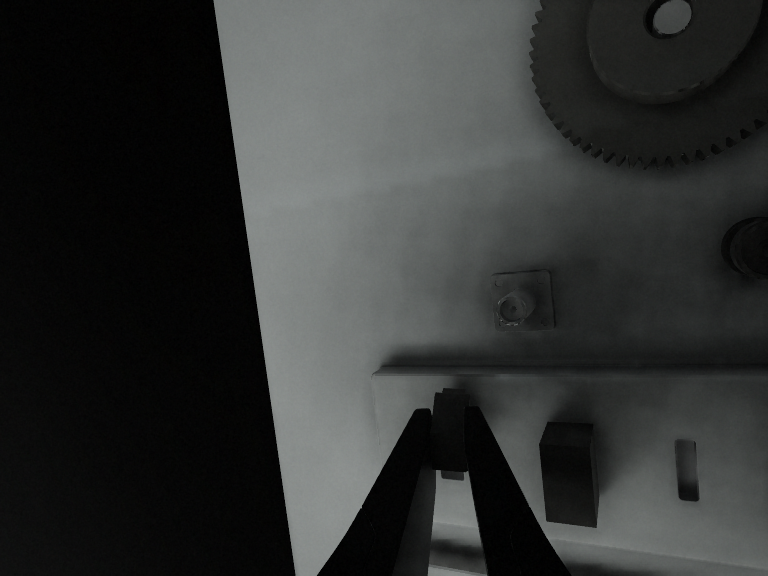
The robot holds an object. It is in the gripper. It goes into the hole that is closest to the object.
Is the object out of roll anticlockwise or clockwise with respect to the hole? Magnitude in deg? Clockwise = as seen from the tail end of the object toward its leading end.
6 degrees clockwise
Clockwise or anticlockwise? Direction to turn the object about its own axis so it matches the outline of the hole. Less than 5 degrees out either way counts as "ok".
anticlockwise
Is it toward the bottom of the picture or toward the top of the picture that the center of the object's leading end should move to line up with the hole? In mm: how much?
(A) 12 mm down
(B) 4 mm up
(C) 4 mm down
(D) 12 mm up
A
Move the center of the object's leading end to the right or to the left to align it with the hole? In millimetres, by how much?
2 mm left
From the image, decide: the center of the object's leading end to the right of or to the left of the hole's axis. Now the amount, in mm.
2 mm right
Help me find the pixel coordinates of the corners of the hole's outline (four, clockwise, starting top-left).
[434, 419], [457, 420], [464, 480], [441, 478]
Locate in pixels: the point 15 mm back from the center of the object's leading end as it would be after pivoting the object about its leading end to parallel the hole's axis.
[437, 437]
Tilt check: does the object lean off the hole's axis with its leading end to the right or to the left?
left
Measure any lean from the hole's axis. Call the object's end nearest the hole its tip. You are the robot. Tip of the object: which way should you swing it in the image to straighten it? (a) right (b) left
a
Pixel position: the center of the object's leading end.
[454, 418]
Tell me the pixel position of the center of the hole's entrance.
[449, 450]
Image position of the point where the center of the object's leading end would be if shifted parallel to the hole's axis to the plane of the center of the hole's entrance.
[456, 414]
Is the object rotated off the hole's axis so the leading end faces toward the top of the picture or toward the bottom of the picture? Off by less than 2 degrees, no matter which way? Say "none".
down
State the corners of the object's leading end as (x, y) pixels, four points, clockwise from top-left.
[443, 388], [465, 389], [464, 448], [442, 446]
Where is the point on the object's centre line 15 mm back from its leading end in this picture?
[450, 436]
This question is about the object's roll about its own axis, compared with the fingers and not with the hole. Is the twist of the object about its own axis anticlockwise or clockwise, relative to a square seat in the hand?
clockwise
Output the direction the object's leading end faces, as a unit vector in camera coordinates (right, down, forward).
[0.19, -0.09, 0.98]
